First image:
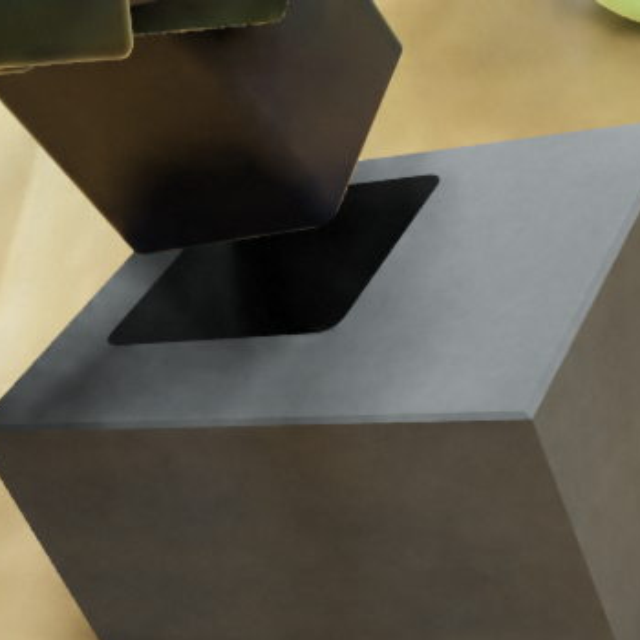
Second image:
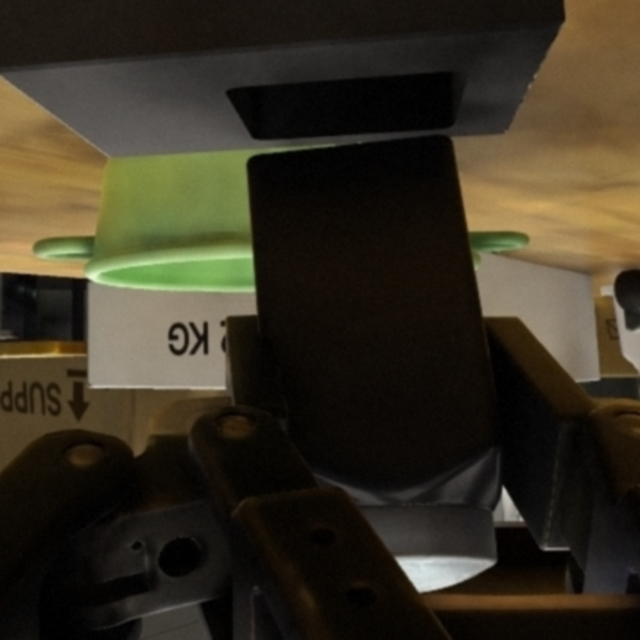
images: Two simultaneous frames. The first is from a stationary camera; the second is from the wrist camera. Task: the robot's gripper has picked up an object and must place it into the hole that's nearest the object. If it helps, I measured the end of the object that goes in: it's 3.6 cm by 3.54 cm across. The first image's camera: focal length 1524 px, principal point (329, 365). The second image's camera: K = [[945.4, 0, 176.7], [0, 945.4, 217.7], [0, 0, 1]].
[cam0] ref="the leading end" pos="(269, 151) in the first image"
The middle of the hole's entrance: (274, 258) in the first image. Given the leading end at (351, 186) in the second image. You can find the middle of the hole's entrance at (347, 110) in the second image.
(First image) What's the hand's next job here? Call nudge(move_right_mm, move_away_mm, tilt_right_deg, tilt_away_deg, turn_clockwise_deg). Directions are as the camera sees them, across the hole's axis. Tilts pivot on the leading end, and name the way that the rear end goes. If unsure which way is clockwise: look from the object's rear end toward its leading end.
nudge(-5.5, -6.8, 11, 10, 0)
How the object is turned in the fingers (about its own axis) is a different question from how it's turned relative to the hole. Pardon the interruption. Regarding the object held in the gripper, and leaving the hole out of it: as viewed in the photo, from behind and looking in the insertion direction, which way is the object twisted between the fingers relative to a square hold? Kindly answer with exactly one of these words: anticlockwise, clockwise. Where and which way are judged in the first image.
anticlockwise
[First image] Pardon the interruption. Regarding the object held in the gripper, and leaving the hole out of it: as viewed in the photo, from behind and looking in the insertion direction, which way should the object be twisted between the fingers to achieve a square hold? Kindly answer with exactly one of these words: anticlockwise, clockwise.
clockwise
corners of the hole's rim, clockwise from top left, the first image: (226, 199), (446, 172), (334, 332), (98, 346)
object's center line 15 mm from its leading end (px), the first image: (212, 73)
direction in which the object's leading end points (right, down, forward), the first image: [0.50, 0.61, 0.62]
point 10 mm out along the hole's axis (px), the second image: (350, 164)
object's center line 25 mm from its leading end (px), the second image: (363, 313)
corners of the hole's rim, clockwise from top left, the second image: (222, 88), (470, 69), (453, 128), (254, 141)
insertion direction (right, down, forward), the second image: [-0.01, -0.99, 0.15]
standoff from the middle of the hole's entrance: 0.0124 m
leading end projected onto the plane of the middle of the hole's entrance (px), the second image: (348, 122)
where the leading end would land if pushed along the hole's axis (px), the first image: (301, 224)
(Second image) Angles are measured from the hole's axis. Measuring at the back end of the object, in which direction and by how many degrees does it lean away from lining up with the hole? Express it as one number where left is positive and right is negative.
-3°
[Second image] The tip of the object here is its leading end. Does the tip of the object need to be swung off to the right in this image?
Yes.
